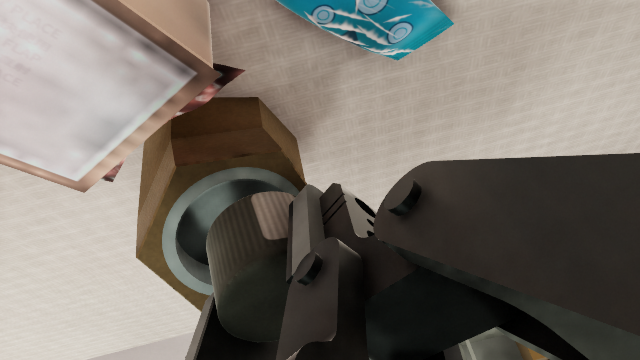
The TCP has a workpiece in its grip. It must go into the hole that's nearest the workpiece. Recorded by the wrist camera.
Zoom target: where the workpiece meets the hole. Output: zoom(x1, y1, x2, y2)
zoom(100, 90, 370, 360)
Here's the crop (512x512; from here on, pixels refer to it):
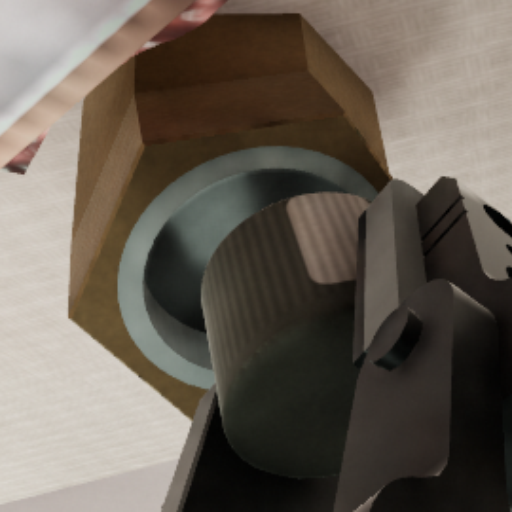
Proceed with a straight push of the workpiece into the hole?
No. Tilt the workpiece's tail end 4° right and 10° towards the camera, pivoting on its leading end. Shift the workpiece 5.7 mm left. Then guide it straight in.
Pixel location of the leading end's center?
(309, 277)
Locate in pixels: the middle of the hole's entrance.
(266, 276)
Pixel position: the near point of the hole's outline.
(222, 179)
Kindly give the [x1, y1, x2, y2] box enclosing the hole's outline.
[142, 168, 377, 374]
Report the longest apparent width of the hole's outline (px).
241
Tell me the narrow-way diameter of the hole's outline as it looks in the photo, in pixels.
199
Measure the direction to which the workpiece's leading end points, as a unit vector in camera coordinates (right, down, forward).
[-0.33, -0.55, 0.77]
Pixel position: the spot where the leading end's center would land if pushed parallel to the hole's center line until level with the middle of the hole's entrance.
(298, 253)
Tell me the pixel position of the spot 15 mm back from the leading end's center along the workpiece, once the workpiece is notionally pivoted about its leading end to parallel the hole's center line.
(338, 335)
